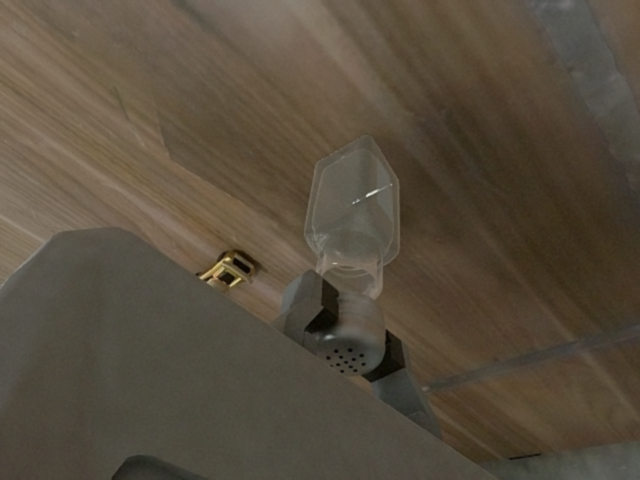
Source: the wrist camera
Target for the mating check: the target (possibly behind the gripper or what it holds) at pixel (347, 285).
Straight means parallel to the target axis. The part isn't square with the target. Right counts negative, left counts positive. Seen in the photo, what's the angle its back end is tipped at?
-3°
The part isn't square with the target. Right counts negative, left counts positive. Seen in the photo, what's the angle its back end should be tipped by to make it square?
3°
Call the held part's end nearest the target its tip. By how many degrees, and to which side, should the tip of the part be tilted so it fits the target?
3° to the right
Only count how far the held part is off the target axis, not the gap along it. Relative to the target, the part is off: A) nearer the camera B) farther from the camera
B
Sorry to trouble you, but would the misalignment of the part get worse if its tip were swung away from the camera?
Yes
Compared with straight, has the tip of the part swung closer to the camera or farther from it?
farther
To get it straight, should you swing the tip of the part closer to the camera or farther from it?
closer
